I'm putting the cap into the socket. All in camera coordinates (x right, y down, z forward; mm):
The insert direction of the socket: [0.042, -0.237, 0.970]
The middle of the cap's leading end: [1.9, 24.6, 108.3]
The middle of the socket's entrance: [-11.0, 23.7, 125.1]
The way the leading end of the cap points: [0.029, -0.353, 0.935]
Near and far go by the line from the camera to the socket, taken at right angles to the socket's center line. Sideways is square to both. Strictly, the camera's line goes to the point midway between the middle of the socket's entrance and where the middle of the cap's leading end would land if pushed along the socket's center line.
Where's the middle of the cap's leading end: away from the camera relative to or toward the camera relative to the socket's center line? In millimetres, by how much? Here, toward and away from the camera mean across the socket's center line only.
Toward, 5 mm
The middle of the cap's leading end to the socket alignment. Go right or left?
Left
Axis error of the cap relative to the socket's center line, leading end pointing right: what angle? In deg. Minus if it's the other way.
-2.0
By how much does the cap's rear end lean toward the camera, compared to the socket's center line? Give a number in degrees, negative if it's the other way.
-6.7
